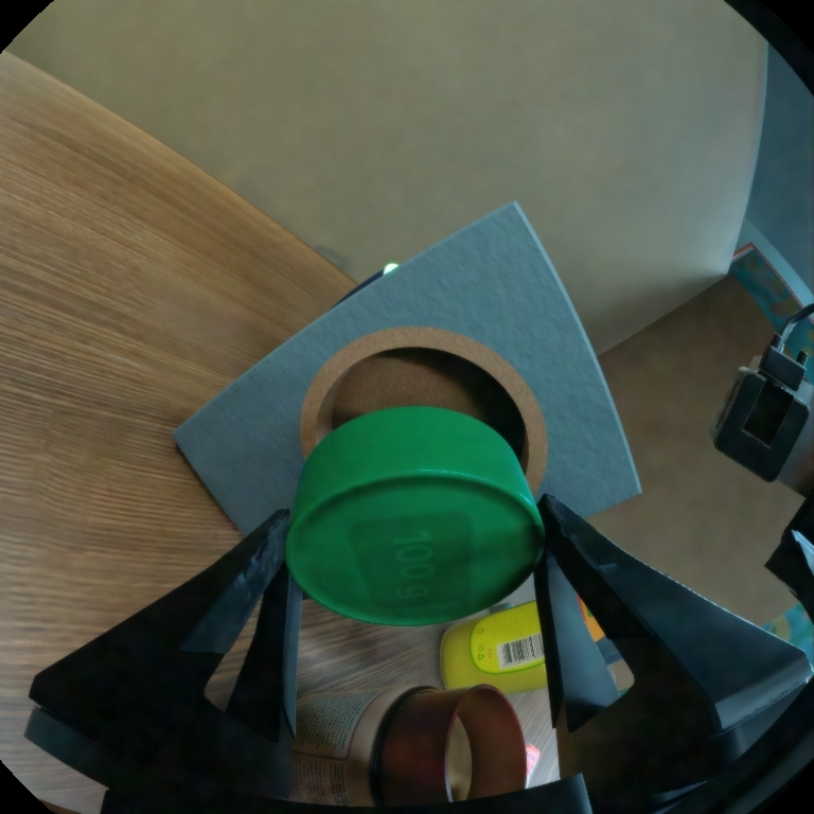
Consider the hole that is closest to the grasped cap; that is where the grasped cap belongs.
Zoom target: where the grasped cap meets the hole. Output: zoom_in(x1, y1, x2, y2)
zoom_in(210, 220, 580, 590)
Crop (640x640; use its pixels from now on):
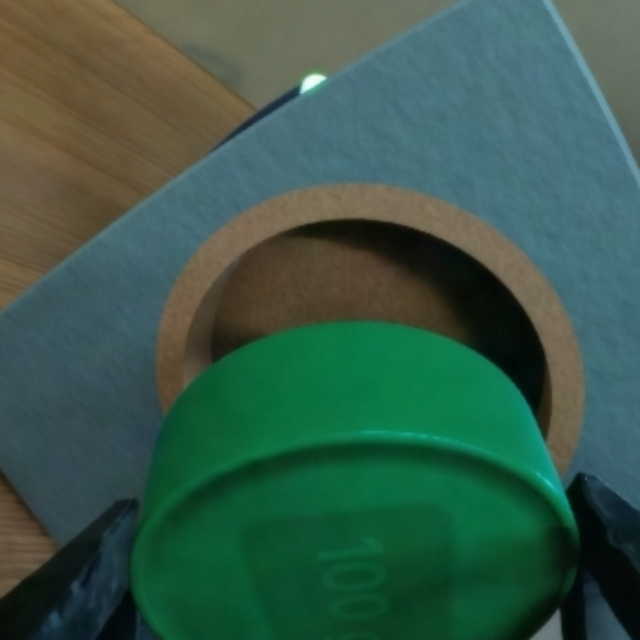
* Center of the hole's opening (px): (359, 407)
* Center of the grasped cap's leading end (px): (348, 490)
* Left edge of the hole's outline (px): (184, 346)
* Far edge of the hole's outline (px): (313, 540)
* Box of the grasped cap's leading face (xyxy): [152, 321, 538, 601]
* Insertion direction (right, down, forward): [0.20, -0.36, 0.91]
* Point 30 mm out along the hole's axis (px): (321, 509)
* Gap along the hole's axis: 11.8 mm
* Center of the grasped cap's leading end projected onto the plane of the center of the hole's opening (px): (360, 453)
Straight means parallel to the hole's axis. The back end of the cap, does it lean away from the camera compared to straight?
Yes
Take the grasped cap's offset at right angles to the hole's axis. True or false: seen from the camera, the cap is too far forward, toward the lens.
False
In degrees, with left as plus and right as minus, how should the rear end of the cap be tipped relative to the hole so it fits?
+16°
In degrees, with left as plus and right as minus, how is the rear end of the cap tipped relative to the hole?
-16°
